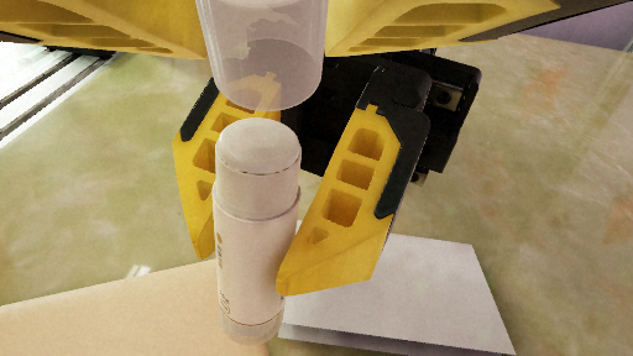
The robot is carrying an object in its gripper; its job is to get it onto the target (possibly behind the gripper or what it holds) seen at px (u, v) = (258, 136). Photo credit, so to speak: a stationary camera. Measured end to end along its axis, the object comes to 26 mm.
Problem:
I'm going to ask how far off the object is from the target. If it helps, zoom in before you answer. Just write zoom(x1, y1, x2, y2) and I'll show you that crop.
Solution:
zoom(120, 0, 400, 280)
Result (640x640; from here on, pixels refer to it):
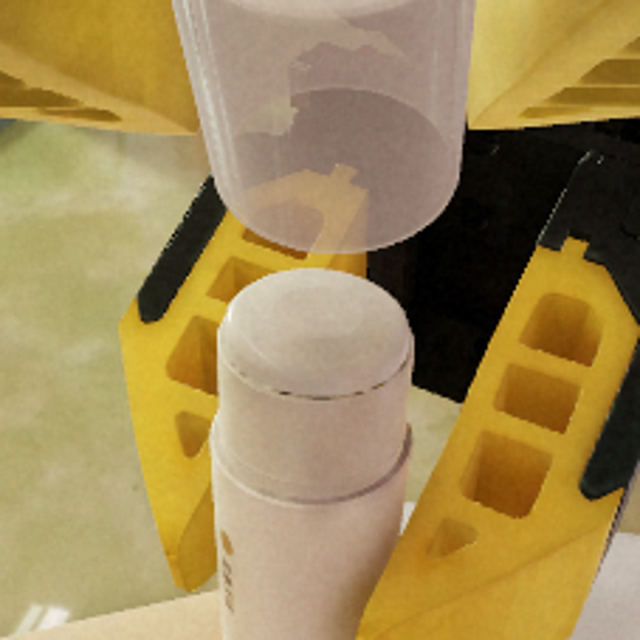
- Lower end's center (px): (338, 163)
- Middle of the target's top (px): (317, 311)
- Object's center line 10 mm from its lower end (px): (332, 83)
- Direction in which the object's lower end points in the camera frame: [-0.05, 0.53, 0.85]
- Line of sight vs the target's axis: 54 deg
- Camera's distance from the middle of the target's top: 10.2 cm

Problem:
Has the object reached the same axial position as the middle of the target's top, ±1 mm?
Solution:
No
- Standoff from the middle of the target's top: 15.8 mm
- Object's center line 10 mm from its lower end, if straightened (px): (341, 68)
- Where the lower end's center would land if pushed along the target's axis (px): (333, 290)
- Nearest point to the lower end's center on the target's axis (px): (319, 182)

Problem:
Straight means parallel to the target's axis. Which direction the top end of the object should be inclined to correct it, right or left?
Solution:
It should be inclined to the right.

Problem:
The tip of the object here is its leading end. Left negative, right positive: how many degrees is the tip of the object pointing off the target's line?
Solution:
5°

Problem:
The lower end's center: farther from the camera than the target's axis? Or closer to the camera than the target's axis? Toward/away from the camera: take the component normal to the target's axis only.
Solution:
Farther

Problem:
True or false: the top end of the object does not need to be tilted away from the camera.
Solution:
False
